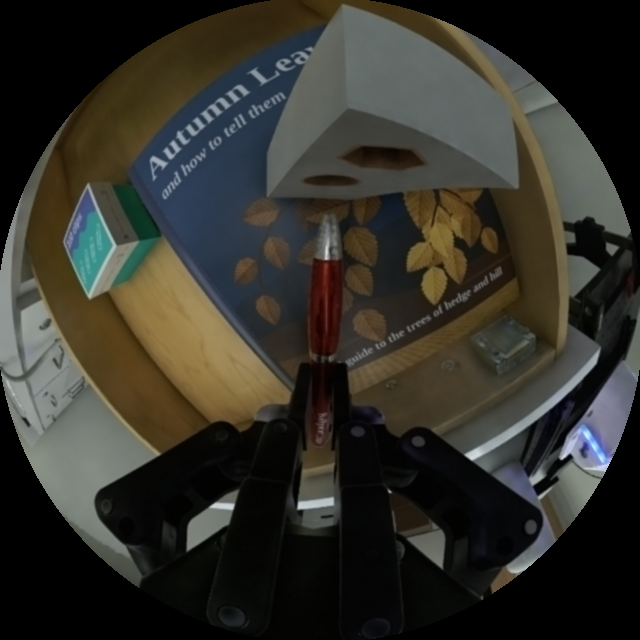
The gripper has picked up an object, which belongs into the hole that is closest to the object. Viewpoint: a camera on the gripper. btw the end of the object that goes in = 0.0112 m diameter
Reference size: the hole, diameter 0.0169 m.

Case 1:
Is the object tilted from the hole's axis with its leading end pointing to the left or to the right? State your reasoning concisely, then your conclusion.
Leading end at (329, 213)
50 mm back along its center line: (323, 341)
If it were straight, that would be at (327, 347)
The difference has a component of 3.5 px to the left
At about 2.47 px/mm, that's 3.5 / 2.47 = 1.4 mm
Its rear end leans asin(1.4 / 50) = 2° that way, so its leading end points to the right
=> right

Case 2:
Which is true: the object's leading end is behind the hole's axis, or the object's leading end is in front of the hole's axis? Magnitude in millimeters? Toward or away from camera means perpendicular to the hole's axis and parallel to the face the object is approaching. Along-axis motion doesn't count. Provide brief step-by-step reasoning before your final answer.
Leading end at (329, 213), hole at (331, 181)
Gap along the axis ≈ 10.4 mm
Pushed straight in, it lands at (329, 183)
Its miss has a component of 2.7 px away from the viewer
Scale that way ≈ 0.58 px/mm
Offset = 2.7 / 0.58 = 4.7 mm
=> 4.7 mm behind

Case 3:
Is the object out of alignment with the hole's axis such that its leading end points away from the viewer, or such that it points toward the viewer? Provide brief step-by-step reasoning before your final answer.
Leading end at (329, 213)
50 mm back along its center line: (323, 341)
If it were straight, that would be at (327, 347)
The difference has a component of 5.1 px away from the viewer
At about 1.24 px/mm, that's 5.1 / 1.24 = 4.1 mm
Its rear end leans asin(4.1 / 50) = 5° that way, so its leading end points toward the viewer
=> toward
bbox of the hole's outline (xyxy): [303, 175, 358, 185]
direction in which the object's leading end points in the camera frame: [0.03, -0.88, -0.48]
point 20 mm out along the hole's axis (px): (330, 242)
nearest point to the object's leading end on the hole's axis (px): (330, 213)
